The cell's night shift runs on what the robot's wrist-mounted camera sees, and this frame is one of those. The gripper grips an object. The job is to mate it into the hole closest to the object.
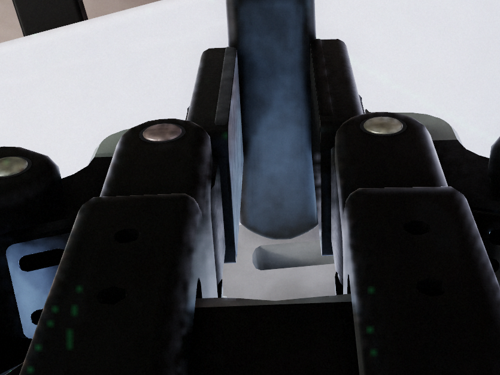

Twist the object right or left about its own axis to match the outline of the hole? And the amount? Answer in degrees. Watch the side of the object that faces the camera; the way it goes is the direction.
3 degrees right
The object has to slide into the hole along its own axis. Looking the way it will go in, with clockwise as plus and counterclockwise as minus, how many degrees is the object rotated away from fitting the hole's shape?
+3°
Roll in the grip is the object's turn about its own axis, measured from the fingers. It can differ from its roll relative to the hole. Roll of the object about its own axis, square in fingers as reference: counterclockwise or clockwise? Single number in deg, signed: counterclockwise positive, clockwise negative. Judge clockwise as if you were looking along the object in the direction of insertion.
-2
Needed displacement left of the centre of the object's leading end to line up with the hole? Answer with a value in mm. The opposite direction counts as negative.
-4.5
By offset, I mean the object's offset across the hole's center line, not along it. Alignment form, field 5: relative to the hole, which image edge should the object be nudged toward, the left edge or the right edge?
Right edge
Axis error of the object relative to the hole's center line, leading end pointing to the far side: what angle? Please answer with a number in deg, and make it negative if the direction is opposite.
+1
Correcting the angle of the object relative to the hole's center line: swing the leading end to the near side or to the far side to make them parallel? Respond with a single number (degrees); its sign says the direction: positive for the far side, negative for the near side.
-1
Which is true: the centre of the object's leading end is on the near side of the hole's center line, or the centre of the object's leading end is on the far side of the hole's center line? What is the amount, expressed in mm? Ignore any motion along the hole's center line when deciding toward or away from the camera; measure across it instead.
0.5 mm to the far side
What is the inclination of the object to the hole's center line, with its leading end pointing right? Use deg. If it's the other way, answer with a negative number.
-3
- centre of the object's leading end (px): (281,237)
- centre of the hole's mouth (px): (305,253)
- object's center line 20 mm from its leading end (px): (277,147)
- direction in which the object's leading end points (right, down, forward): [0.05, 0.87, 0.48]
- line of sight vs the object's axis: 56 degrees
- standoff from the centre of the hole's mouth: 4.0 mm
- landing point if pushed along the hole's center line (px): (283,254)
